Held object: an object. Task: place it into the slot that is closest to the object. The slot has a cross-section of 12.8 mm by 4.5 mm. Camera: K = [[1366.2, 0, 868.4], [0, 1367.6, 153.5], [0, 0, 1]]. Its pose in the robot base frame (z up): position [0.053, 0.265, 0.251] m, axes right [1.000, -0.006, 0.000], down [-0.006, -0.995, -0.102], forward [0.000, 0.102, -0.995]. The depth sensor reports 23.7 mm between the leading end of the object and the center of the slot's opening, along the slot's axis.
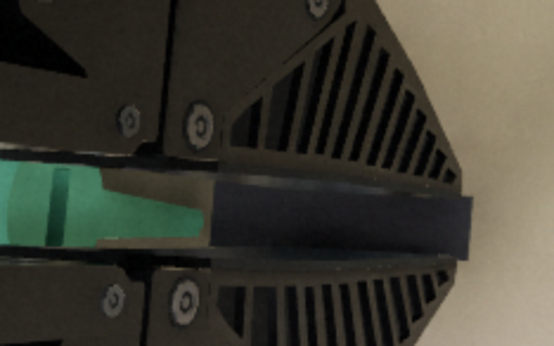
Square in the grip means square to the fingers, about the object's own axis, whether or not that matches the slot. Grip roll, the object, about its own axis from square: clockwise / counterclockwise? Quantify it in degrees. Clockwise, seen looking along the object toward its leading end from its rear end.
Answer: counterclockwise, 0.9 degrees
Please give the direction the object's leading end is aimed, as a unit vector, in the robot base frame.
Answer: [-0.99, 0.06, 0.10]
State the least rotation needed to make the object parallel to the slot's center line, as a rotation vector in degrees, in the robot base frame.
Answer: [0, -6, 0]
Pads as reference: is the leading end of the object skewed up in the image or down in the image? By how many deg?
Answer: 0.0 degrees
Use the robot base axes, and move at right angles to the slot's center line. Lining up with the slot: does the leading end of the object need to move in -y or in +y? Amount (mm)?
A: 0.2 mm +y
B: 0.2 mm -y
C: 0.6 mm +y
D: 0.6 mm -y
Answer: D
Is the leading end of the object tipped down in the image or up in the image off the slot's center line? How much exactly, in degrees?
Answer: up, 0.4 degrees
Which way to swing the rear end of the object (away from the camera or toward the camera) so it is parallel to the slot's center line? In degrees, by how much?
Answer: toward, 6.0 degrees
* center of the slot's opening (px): (57, 209)
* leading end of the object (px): (213, 213)
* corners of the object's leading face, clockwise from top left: (214, 180), (217, 180), (212, 246), (208, 246)
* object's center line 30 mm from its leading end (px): (417, 225)
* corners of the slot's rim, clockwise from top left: (53, 166), (70, 168), (61, 252), (44, 252)
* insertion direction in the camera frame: [-1.00, -0.05, 0.01]
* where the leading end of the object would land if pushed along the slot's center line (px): (56, 205)
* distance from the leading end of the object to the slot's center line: 0.8 mm
